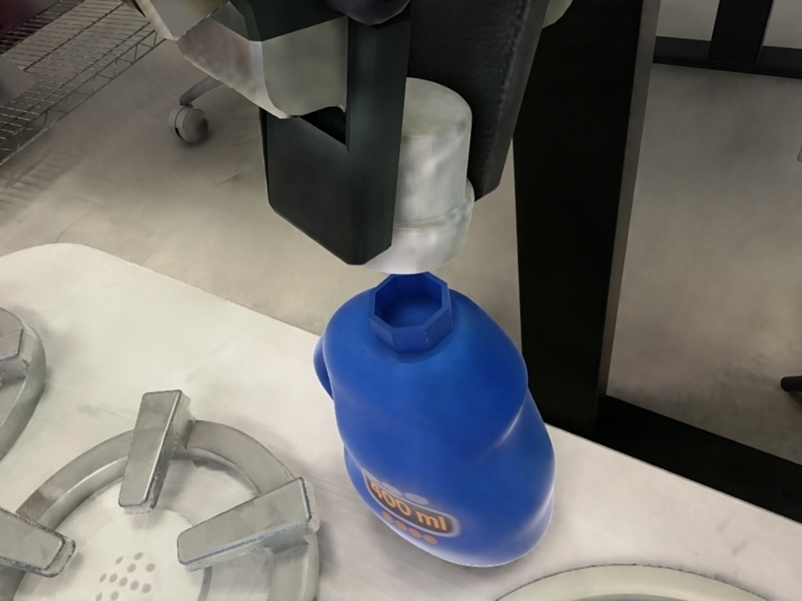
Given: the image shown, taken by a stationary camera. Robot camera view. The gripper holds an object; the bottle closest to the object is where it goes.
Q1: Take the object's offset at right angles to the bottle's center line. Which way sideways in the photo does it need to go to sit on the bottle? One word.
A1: left

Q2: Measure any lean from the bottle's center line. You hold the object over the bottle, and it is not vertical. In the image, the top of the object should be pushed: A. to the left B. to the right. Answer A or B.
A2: A

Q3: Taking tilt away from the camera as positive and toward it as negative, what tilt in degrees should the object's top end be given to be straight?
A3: -2°

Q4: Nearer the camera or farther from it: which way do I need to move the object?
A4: Farther from it.
